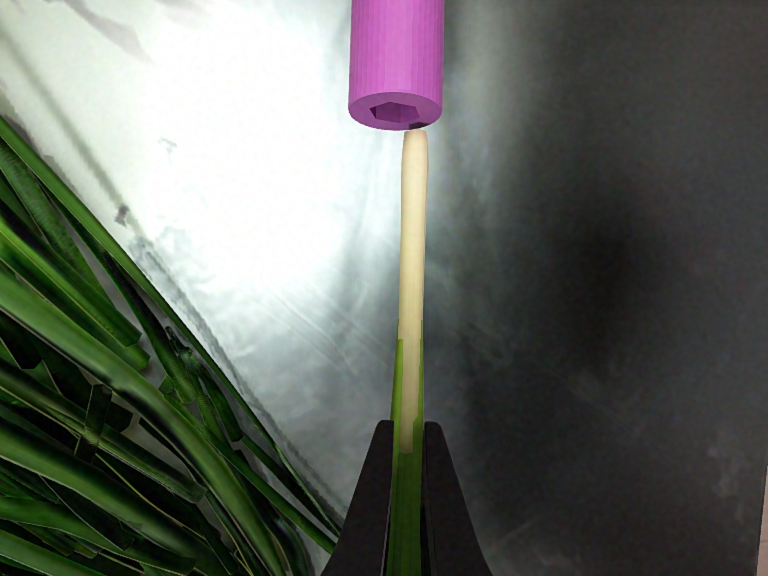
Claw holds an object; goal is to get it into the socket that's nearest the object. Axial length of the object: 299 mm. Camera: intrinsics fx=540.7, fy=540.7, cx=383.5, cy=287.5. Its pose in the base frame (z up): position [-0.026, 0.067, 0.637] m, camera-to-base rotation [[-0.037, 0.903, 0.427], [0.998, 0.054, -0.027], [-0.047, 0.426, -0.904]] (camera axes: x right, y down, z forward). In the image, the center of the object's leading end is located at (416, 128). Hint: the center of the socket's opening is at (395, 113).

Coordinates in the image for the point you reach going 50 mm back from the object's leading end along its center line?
(410, 336)
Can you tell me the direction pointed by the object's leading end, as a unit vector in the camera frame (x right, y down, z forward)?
[0.03, -1.00, 0.09]
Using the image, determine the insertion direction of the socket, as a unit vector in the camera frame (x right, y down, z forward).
[0.03, -1.00, 0.09]
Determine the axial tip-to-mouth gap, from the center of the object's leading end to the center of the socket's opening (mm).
1.8 mm
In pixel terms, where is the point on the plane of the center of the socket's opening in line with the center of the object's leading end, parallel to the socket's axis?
(416, 121)
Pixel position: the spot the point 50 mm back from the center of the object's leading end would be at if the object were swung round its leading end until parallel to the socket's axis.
(411, 336)
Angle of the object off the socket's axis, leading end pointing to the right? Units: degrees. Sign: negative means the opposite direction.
0
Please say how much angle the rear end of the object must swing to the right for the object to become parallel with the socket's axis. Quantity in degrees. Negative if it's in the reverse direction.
0
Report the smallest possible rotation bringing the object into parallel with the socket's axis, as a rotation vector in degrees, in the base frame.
[0, 0, 0]
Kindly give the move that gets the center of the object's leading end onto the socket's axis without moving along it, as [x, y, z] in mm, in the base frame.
[-2.3, -5.1, 4.2]
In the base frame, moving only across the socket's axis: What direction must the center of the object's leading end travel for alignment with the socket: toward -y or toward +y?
-y
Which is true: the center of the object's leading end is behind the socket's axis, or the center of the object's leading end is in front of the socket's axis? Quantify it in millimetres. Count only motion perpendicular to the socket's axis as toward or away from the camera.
behind, 4.8 mm
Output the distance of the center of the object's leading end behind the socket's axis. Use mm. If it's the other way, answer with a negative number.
4.8
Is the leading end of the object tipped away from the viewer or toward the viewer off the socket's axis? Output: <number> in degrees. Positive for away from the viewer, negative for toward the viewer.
0
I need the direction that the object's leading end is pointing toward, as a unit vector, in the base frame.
[-0.86, -0.02, -0.51]
